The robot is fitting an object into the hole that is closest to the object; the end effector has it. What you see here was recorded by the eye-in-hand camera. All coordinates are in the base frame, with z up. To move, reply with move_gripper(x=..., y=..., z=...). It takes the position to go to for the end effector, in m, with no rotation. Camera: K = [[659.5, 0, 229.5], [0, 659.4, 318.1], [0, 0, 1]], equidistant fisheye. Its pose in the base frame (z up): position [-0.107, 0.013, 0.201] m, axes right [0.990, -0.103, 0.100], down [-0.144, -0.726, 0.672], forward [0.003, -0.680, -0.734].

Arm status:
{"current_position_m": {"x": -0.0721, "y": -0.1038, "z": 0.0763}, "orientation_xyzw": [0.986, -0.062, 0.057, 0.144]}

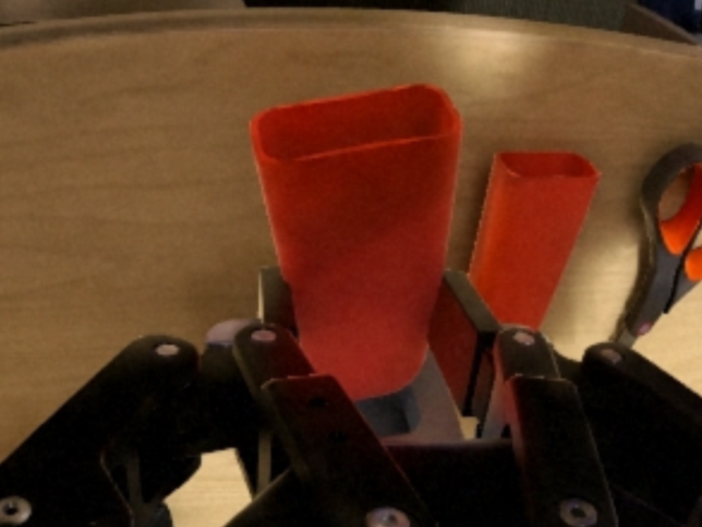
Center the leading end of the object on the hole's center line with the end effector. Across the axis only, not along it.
move_gripper(x=-0.0762, y=-0.1058, z=0.0857)
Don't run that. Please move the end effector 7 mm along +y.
move_gripper(x=-0.0721, y=-0.0968, z=0.0763)
